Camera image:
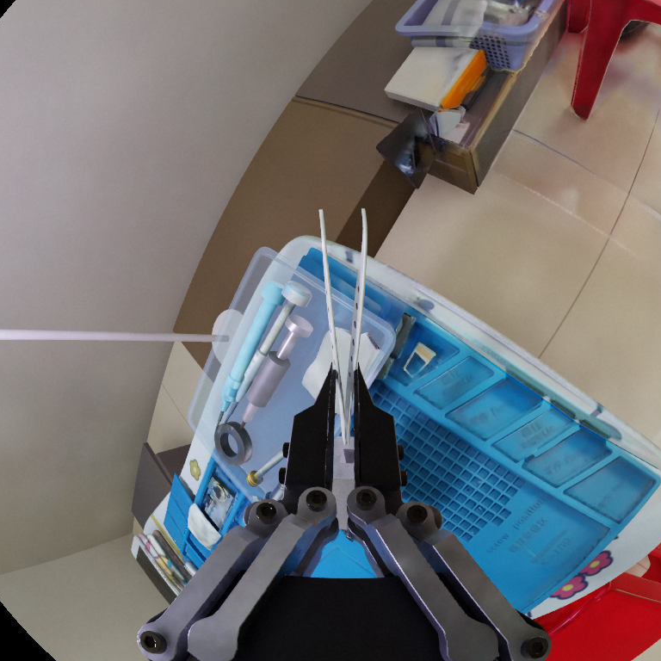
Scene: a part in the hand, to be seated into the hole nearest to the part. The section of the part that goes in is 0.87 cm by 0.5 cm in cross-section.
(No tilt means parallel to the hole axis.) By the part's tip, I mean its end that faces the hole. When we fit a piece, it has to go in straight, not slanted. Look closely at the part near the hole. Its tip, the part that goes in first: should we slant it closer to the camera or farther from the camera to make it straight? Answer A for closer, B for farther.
A
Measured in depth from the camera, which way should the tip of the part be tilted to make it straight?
Toward the camera
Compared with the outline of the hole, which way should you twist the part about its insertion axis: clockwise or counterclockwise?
Twist it clockwise.
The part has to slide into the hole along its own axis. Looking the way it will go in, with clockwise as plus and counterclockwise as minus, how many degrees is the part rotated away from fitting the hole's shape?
-23°
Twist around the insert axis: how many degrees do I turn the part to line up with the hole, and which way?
23°, clockwise
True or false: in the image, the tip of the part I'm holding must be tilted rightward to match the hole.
True
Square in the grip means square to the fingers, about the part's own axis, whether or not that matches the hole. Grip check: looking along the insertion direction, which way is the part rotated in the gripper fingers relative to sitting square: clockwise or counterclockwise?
Counterclockwise
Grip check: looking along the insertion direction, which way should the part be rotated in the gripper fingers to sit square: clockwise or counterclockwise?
Clockwise
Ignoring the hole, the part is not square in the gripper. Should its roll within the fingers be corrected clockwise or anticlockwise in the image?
Clockwise
